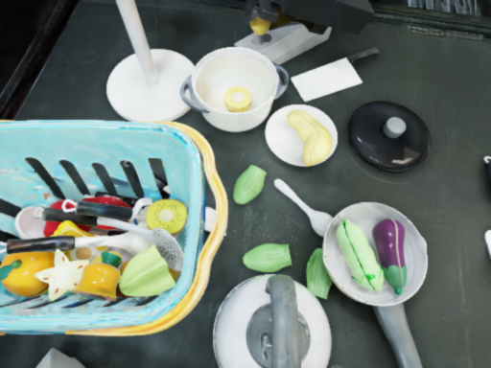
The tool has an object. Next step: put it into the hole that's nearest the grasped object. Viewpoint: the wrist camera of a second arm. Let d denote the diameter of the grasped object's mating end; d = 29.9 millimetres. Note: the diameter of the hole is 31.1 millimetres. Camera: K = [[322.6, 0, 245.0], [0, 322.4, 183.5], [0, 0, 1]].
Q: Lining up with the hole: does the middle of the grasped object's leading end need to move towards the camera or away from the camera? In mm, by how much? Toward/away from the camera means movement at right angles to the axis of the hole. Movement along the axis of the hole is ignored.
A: Unclear from this view: probably between 5.0 mm towards and 7.0 mm away. A closer look or another angle would help.
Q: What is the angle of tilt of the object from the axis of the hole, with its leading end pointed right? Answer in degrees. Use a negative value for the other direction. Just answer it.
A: -12
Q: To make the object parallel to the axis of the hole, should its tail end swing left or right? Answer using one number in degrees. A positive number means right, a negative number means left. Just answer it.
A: -12
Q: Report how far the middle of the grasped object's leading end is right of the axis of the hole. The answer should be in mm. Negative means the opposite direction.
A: -1.5
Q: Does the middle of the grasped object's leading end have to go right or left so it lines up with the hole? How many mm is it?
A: right, 1.5 mm
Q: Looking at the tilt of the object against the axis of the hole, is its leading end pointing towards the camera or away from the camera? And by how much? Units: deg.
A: towards, 4 degrees
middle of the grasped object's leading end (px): (260, 35)
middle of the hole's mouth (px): (261, 39)
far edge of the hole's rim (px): (260, 34)
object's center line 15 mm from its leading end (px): (260, 24)
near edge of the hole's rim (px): (263, 45)
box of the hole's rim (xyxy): [252, 33, 271, 45]
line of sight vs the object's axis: 65 degrees
